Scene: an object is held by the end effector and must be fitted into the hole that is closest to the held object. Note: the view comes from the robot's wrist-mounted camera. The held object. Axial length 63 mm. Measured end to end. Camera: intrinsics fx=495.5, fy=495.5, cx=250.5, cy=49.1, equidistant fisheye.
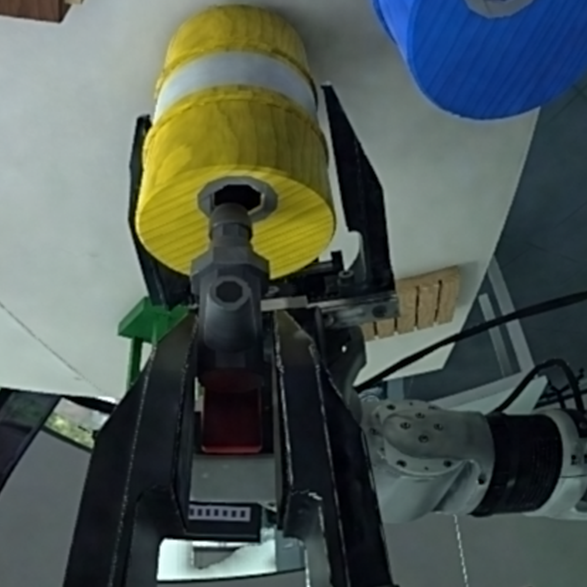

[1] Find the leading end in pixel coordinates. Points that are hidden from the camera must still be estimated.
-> (230, 213)
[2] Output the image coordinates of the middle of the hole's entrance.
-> (237, 201)
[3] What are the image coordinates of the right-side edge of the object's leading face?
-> (249, 213)
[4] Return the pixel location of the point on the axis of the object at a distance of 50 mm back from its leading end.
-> (230, 381)
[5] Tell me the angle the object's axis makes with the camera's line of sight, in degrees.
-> 48°
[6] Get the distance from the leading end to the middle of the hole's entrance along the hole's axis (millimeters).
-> 1.8 mm
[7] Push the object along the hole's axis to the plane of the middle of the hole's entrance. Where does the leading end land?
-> (230, 208)
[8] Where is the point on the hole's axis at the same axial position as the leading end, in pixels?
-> (237, 207)
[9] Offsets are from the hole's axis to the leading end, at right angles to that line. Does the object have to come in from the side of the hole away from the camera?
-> Yes
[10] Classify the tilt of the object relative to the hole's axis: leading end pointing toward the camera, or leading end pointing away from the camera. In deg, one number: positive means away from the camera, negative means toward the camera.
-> 5
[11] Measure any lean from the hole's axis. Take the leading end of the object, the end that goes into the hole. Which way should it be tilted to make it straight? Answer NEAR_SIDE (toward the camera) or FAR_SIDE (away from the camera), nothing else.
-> NEAR_SIDE
